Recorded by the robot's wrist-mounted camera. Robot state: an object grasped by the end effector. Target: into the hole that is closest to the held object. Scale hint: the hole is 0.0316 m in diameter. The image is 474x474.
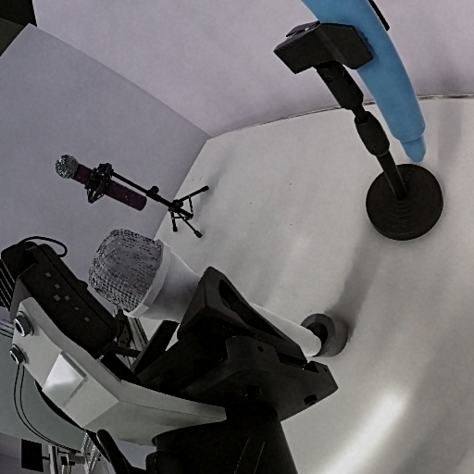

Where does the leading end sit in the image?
(312, 345)
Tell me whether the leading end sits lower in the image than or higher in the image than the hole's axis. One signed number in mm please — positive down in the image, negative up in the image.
13.1
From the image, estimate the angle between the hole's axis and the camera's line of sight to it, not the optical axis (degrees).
29.2°
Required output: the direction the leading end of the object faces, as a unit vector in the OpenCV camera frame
[0.69, 0.48, 0.54]
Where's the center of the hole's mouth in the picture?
(315, 335)
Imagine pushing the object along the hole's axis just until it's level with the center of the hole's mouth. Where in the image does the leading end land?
(314, 346)
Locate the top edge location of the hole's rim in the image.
(318, 321)
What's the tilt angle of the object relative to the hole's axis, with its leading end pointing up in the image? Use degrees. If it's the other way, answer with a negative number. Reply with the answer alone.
-5.4
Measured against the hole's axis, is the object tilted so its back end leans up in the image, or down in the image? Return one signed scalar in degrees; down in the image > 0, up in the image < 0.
-5.4
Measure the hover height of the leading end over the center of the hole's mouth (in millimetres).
4.3 mm
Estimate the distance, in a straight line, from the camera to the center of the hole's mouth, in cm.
29.3 cm
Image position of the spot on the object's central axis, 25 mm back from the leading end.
(301, 342)
